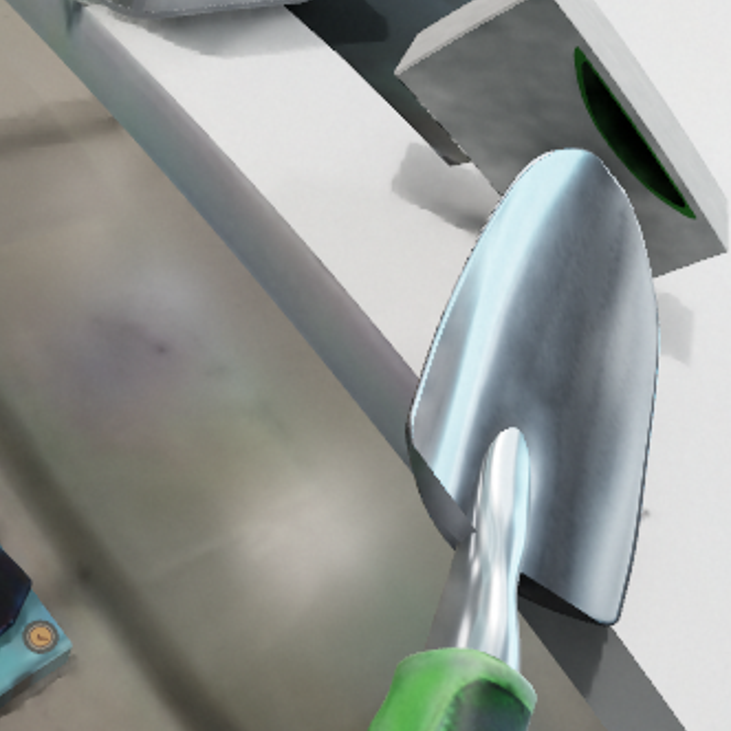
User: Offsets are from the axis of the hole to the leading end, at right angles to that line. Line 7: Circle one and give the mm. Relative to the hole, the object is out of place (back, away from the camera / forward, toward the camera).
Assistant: Back, away from the camera, 5.0 mm
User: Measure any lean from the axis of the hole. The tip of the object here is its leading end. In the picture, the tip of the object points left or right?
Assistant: right
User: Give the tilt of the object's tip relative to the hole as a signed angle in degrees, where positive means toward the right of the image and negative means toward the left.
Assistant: +5°
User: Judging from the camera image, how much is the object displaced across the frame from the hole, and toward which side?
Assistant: 3.0 mm toward the left
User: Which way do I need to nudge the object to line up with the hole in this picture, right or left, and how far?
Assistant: Right, 3.0 mm
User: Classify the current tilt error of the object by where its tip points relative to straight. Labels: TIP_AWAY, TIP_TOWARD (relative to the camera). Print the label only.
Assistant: TIP_TOWARD
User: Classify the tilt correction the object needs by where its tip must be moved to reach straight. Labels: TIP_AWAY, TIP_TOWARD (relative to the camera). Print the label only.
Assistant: TIP_AWAY
